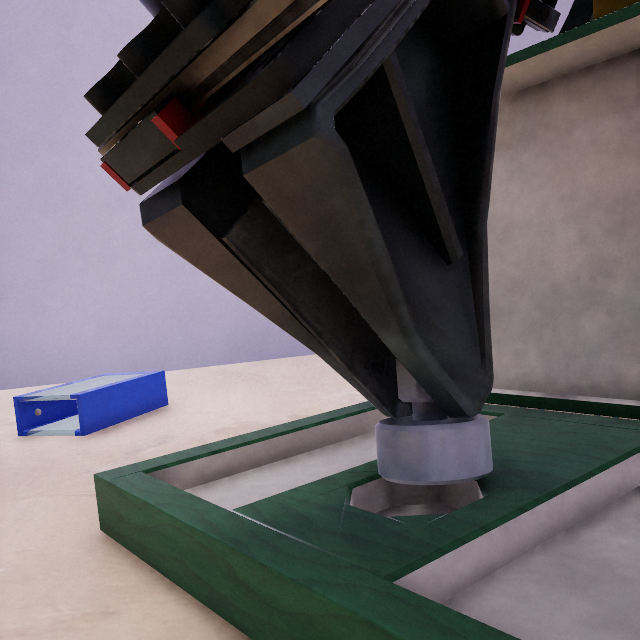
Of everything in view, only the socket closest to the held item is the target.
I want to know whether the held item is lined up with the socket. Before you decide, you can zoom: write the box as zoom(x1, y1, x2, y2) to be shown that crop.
zoom(310, 280, 640, 610)
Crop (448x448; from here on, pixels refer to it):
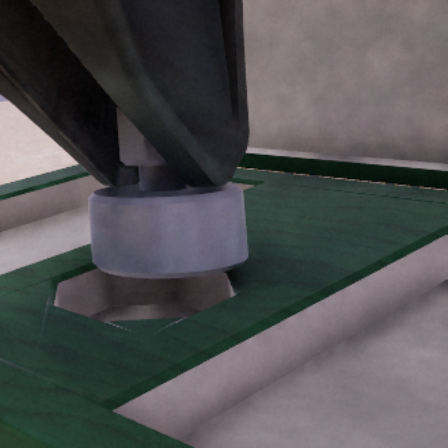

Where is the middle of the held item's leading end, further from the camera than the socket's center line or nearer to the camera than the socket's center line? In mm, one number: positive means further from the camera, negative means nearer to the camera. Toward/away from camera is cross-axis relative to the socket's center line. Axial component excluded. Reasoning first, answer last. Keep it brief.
Lower end at (169, 263), socket at (141, 284)
Gap along the axis ≈ 2.2 mm
Pushed straight in, it lands at (171, 276)
Its miss has a component of 6.5 px further from the camera
Scale that way ≈ 2.0 px/mm
Offset = 6.5 / 2.0 = 3.2 mm
=> 3.2

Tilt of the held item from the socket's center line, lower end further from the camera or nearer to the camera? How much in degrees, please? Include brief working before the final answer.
If it were straight, the held item would be seen about 72° from end-on
It's seen about 79° from end-on
Its rear end leans 79 - 72 = 7° further from the camera, so its lower end points nearer to the camera
=> 7° nearer

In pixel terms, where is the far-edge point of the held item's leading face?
(167, 249)

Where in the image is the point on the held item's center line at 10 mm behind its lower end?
(165, 203)

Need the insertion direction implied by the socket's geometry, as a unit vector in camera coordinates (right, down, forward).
[0.10, 0.99, 0.06]

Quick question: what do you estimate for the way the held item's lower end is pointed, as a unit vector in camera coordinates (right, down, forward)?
[0.07, 1.00, -0.06]

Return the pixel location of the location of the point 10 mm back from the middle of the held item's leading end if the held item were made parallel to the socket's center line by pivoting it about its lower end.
(164, 205)
